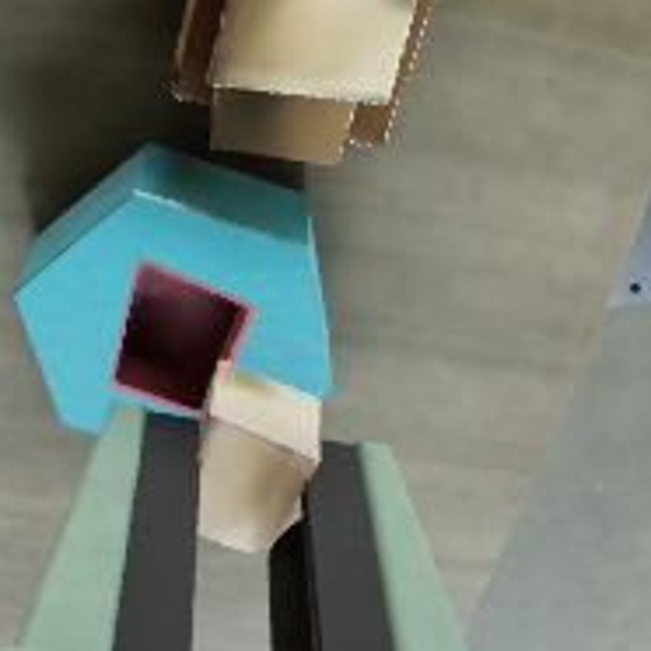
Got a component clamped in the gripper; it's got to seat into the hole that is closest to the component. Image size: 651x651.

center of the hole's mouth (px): x=174, y=341
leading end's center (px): x=245, y=429
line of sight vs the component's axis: 41°
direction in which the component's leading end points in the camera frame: [0.01, -0.71, 0.70]
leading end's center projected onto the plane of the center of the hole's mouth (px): x=249, y=359
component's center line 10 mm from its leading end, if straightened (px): x=243, y=479
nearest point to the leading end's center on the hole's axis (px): x=163, y=410
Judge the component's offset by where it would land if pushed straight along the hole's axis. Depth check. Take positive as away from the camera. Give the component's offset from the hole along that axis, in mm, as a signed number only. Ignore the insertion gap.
+2
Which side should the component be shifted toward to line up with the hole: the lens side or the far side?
the lens side
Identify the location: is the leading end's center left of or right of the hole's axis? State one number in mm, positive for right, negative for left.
11
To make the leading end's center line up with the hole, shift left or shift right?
left
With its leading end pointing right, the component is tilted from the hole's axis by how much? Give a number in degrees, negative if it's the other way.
0
